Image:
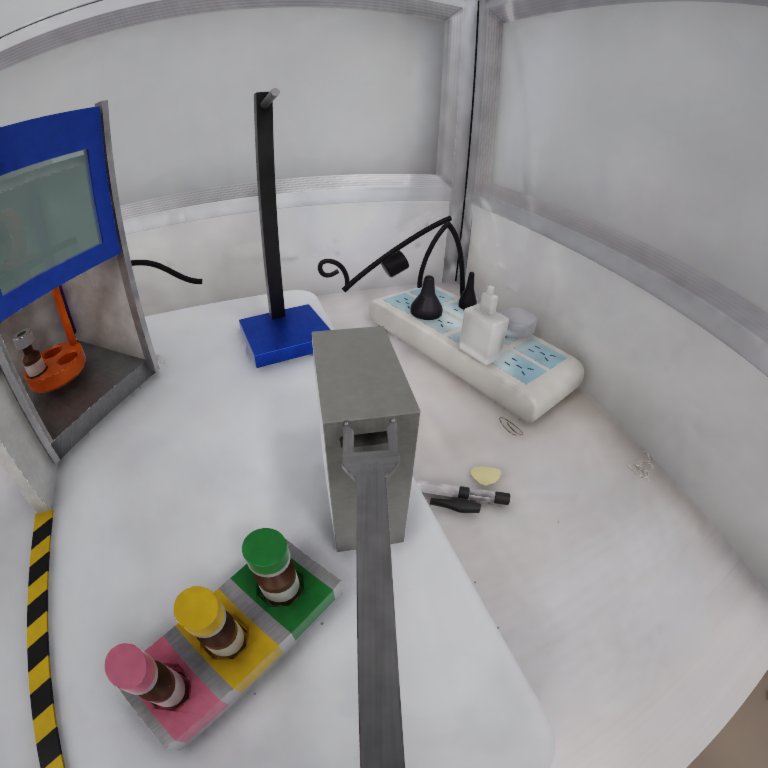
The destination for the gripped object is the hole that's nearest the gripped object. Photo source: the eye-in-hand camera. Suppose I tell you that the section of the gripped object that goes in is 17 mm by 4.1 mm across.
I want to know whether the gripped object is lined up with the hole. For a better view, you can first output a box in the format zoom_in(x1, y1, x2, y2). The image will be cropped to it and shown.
zoom_in(200, 340, 490, 630)
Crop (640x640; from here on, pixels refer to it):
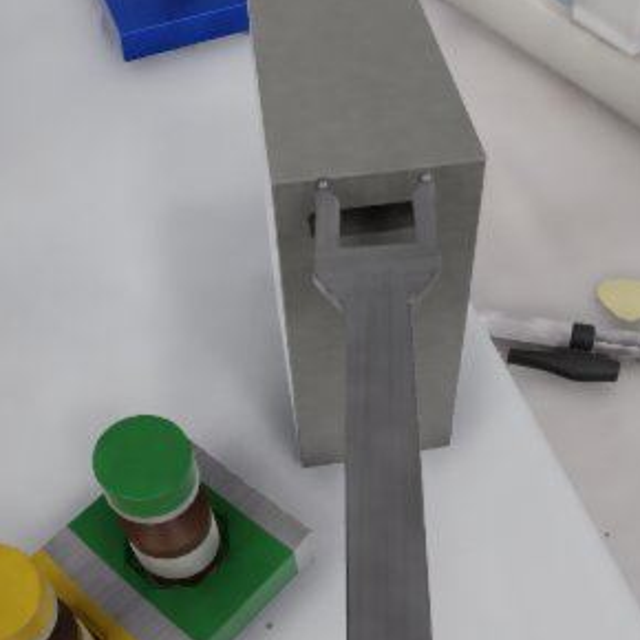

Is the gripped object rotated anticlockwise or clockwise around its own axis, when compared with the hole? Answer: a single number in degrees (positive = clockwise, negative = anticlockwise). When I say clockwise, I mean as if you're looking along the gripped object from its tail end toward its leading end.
-5

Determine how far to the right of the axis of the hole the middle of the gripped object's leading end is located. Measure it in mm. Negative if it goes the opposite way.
2.4

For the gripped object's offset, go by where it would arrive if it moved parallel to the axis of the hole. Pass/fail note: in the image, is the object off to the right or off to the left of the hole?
Off to the right

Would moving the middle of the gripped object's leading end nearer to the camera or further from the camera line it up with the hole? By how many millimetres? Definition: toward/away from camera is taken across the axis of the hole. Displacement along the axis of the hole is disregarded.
10.4 mm further

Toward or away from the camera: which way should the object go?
Away from the camera

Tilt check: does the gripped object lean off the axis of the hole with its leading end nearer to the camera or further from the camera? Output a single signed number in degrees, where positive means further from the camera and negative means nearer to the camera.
2

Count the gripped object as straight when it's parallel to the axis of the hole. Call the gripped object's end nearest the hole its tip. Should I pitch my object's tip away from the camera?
No.

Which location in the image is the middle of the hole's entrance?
(368, 219)

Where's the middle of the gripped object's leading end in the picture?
(374, 177)

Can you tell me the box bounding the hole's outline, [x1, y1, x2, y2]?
[306, 200, 429, 237]

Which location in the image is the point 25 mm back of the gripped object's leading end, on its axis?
(378, 315)

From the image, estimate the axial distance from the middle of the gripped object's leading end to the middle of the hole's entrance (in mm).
2.4

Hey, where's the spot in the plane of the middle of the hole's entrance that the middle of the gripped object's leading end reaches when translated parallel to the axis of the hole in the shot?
(371, 166)

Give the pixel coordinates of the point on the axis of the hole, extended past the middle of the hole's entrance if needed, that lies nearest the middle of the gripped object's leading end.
(371, 231)

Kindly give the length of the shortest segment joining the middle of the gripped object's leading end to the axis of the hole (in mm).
10.7
